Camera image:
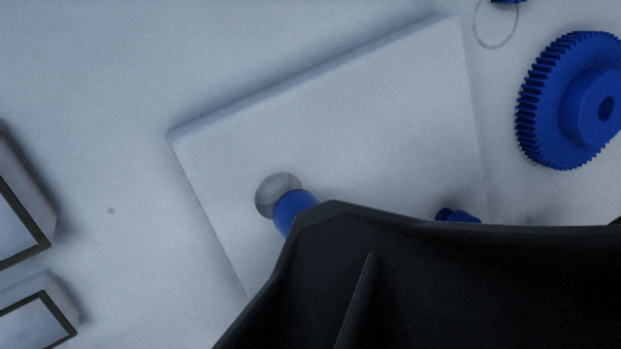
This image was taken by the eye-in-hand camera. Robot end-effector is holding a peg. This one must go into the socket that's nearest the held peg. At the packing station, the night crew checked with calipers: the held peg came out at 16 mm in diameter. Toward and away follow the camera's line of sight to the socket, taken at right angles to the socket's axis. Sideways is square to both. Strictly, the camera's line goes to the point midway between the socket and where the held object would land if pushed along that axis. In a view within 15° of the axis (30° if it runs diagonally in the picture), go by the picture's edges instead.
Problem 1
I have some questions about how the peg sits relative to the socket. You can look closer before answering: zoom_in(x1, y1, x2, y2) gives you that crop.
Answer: zoom_in(240, 160, 350, 270)
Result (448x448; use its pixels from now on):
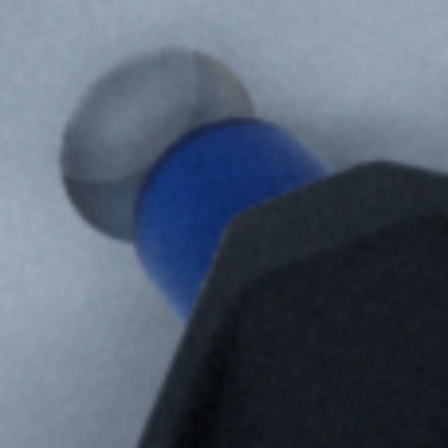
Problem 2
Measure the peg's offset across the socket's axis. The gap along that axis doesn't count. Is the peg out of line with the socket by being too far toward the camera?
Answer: No
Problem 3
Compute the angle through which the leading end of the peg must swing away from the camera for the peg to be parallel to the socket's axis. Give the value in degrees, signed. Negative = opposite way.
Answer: -3
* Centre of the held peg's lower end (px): [227, 212]
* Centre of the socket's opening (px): [162, 148]
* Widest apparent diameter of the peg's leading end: 205 px
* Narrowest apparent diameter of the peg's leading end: 177 px
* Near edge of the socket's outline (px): [97, 81]
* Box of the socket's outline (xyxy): [62, 50, 257, 243]
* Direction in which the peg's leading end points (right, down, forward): [-0.37, -0.28, 0.89]
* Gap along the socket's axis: 8.2 mm
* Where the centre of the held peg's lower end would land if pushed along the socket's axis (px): [190, 173]
